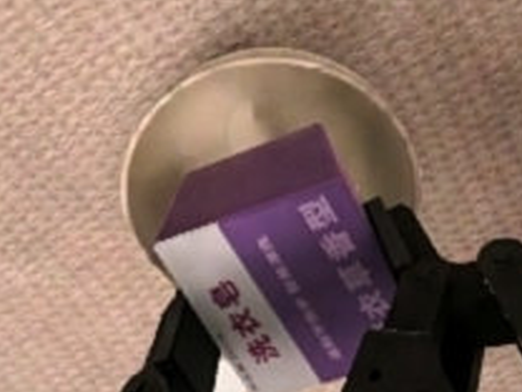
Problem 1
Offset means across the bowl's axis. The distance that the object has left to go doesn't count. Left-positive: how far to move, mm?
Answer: 7.5 mm
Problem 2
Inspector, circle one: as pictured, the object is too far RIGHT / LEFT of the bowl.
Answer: Right
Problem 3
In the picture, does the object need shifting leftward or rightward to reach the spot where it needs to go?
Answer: It needs shifting leftward.
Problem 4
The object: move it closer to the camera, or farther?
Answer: Closer
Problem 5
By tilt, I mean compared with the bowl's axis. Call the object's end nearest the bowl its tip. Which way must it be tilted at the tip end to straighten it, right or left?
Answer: left
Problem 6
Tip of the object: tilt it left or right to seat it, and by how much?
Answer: Left by 2°
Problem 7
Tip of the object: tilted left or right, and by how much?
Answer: Right by 2°
